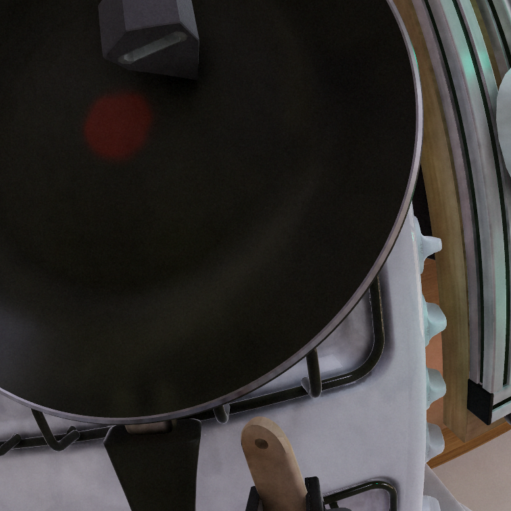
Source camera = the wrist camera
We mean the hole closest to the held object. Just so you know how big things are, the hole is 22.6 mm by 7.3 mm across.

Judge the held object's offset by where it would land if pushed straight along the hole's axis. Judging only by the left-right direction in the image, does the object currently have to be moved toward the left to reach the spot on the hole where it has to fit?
Yes
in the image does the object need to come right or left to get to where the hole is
left
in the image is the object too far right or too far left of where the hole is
too far right
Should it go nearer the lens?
No
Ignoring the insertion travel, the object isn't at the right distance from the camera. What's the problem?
It's too close to the camera.
